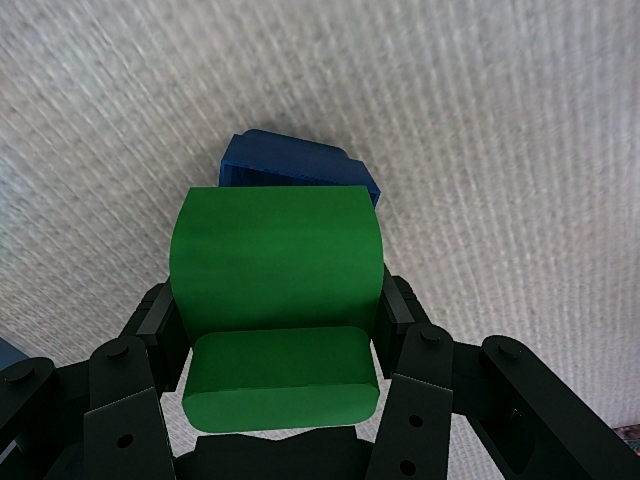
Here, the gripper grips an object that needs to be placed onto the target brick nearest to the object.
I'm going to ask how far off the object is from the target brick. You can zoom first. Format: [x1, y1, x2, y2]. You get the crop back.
[150, 110, 520, 480]
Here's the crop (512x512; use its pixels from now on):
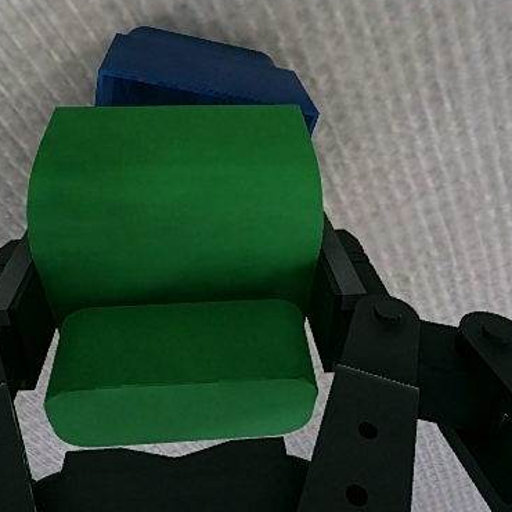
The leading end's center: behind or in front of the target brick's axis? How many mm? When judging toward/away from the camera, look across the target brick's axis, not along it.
0 mm
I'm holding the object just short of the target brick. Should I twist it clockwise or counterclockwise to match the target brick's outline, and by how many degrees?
Clockwise, 13 degrees.
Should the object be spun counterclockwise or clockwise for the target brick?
Clockwise
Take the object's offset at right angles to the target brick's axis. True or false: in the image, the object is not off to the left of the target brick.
False
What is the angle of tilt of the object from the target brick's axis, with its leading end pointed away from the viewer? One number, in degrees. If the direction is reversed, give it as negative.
-8
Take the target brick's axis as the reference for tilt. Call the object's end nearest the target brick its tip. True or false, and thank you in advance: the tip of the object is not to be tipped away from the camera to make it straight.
False
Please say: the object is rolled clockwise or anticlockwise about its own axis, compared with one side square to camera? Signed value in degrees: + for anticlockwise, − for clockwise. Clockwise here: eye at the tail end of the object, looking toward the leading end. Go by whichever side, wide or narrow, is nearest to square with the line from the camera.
3
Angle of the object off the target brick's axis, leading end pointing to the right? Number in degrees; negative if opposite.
0
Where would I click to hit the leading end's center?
(184, 197)
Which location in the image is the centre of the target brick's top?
(192, 186)
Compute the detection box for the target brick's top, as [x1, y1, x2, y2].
[79, 68, 319, 274]
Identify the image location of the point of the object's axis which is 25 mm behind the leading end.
(183, 260)
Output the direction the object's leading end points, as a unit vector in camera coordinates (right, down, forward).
[-0.08, -0.63, 0.77]
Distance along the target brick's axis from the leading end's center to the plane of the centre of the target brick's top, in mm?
6 mm
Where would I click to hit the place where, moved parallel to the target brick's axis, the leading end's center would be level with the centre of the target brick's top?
(184, 186)
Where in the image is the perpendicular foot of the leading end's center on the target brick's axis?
(192, 196)
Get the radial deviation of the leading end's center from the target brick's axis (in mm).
3
